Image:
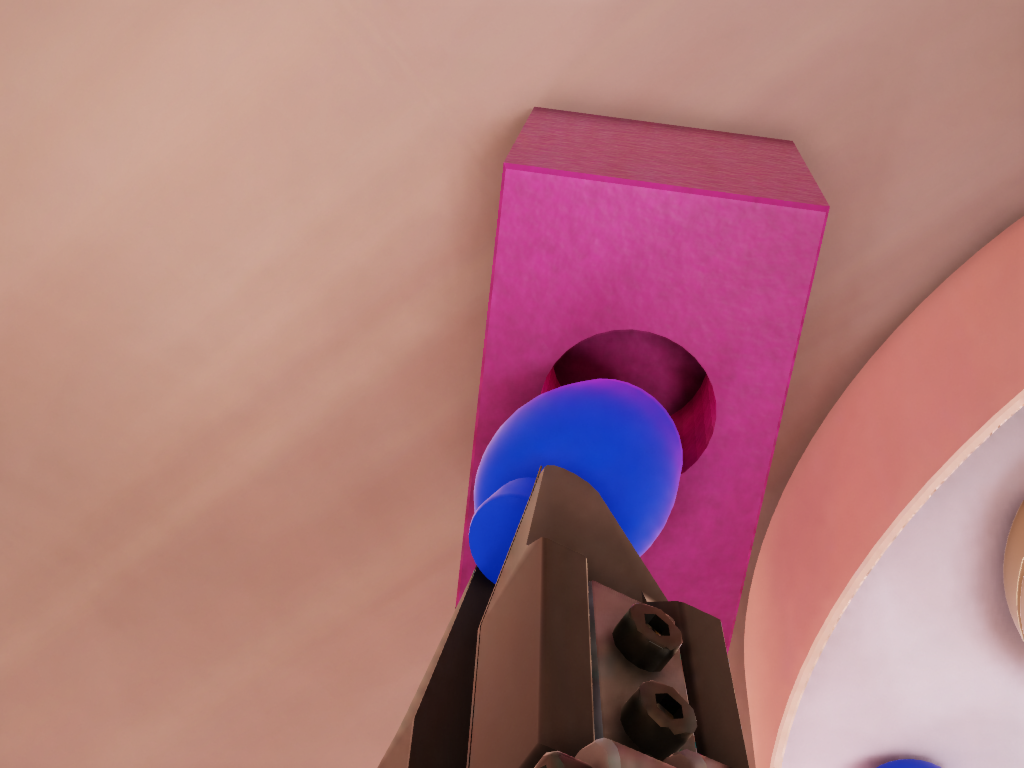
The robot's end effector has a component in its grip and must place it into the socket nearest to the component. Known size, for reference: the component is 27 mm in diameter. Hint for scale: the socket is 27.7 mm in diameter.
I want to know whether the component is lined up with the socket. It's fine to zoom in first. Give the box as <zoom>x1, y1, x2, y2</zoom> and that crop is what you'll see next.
<zoom>440, 250, 770, 580</zoom>
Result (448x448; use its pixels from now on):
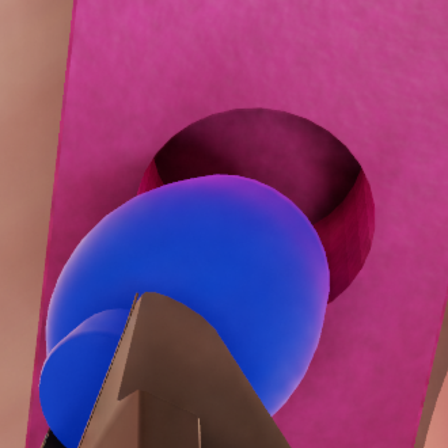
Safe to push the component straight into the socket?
Not yet. Tilt the component's rear end 15° right and 8° farther from the camera, pivoting on its leading end. Move the component 2.1 mm right and 4.2 mm closer to the camera. Then push it straight in.
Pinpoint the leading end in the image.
(232, 270)
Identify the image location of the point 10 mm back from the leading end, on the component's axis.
(205, 297)
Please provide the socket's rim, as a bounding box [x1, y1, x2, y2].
[134, 107, 375, 325]
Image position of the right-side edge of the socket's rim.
(375, 227)
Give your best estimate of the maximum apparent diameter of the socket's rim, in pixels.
241 px
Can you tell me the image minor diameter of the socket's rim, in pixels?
217 px
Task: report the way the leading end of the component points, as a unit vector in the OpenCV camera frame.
[0.37, -0.24, 0.90]
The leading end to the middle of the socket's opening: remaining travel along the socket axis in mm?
5.0 mm
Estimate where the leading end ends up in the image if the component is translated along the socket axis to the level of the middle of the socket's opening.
(233, 251)
